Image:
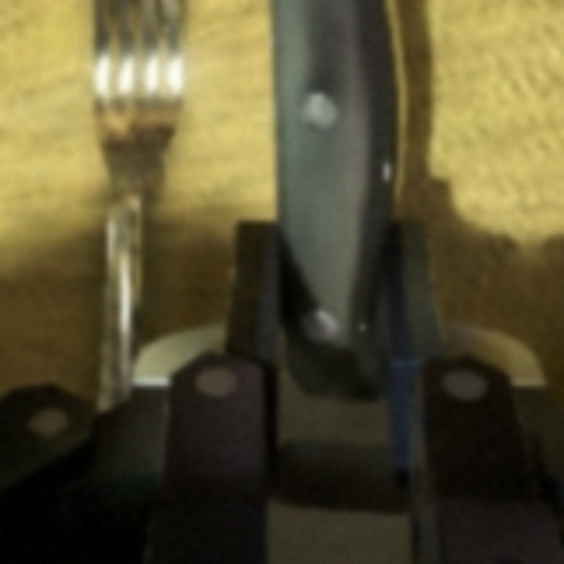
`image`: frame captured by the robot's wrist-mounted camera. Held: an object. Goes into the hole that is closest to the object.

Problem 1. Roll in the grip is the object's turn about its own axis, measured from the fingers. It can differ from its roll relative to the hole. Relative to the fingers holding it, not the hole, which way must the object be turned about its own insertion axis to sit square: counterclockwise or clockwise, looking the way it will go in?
Counterclockwise
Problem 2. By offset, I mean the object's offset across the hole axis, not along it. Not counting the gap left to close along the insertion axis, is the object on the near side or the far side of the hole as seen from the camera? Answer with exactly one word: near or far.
far
